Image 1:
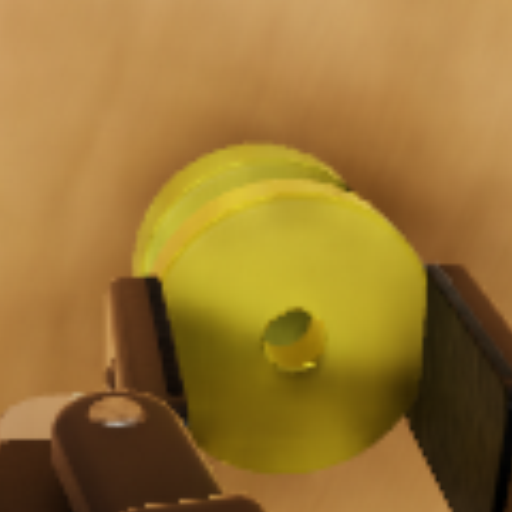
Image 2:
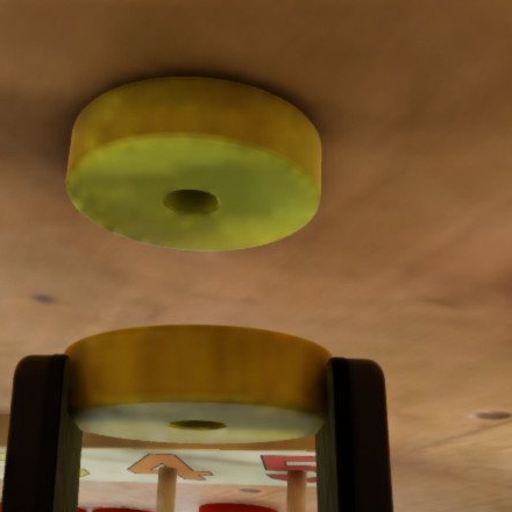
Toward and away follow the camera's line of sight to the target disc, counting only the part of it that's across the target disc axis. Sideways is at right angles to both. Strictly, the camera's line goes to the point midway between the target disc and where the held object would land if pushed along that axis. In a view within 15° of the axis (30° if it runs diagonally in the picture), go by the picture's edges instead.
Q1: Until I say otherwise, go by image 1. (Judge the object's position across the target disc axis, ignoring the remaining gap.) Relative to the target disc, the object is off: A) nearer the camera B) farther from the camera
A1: A
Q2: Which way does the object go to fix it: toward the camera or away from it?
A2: Away from the camera, 3.6 mm.
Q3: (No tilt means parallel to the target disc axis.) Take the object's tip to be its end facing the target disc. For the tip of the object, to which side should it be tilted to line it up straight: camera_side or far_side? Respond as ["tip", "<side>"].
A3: ["tip", "camera_side"]
